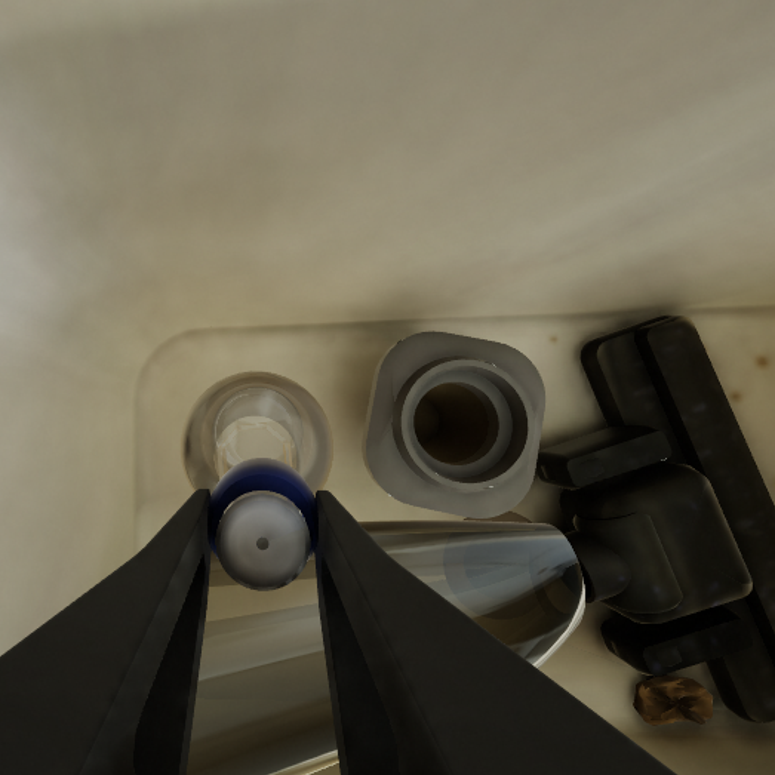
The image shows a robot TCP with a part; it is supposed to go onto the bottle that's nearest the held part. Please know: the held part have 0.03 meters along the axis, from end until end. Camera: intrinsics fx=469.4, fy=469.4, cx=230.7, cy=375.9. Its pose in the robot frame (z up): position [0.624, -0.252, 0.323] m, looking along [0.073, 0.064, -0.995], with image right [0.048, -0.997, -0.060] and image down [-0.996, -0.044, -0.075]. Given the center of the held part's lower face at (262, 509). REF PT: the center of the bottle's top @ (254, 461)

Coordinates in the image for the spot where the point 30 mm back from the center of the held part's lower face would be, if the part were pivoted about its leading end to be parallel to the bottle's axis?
(263, 542)
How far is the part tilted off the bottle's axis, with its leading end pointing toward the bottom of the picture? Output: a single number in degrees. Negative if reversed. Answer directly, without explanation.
0
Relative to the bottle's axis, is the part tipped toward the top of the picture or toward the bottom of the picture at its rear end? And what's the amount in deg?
0°
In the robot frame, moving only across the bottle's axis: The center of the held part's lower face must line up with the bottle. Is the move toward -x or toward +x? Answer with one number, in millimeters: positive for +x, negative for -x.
12
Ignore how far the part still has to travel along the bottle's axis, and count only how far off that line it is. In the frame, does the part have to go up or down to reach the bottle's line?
It has to go up in the frame.
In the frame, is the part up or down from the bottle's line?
It's down from the line in the frame.
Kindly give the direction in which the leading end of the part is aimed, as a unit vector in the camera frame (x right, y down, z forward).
[0.07, 0.07, 1.00]
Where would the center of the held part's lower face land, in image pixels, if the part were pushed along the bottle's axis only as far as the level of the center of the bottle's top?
(262, 506)
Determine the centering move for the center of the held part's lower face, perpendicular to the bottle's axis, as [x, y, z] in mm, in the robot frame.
[11.5, 2.5, 0.0]
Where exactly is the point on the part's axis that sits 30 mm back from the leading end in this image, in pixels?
(262, 543)
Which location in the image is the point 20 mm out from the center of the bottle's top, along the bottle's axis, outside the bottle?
(254, 471)
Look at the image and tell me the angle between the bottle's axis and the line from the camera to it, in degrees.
6°
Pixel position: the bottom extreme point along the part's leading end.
(262, 562)
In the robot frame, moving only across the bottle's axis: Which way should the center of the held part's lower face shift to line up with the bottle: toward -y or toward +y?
+y
